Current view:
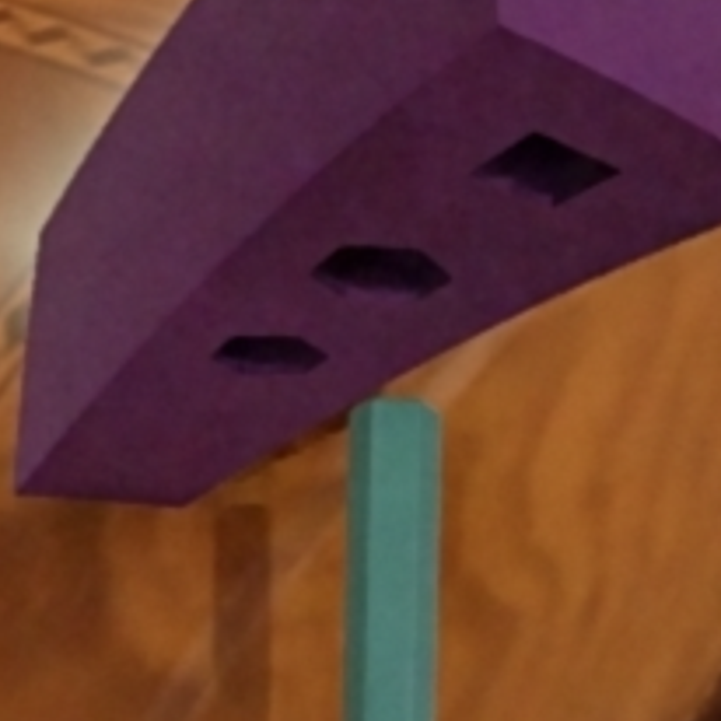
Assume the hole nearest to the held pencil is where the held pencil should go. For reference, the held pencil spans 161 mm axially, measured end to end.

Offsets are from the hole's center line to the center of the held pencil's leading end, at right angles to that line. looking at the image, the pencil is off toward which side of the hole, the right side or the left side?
the right side
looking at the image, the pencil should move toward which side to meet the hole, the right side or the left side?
the left side
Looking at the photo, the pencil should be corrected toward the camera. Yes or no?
Yes
